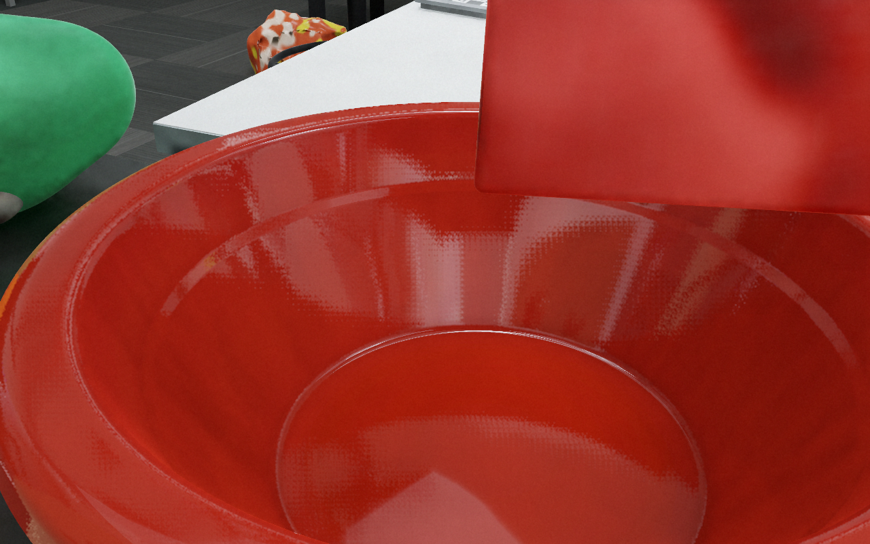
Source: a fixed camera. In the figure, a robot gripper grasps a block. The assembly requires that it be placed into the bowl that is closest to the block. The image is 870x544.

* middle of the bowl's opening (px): (502, 244)
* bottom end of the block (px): (652, 131)
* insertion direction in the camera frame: [-0.02, 0.86, 0.51]
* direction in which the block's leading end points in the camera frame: [0.00, 0.86, 0.51]
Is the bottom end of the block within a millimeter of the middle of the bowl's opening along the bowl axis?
no
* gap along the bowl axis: 33 mm
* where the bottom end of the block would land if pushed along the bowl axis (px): (618, 329)
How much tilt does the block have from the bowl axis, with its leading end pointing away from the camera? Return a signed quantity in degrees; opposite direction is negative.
+0.4
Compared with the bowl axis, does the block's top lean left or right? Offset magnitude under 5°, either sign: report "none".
none
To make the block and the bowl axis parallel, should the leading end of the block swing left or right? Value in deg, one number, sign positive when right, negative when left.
-0.7
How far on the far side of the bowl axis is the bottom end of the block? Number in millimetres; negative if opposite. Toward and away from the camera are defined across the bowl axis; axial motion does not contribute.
-24
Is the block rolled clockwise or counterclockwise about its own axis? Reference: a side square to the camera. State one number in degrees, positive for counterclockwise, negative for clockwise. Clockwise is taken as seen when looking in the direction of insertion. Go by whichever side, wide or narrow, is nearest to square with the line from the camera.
+9.9
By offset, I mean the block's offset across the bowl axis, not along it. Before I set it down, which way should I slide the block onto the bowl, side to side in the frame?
Left
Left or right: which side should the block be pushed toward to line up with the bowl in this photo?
left
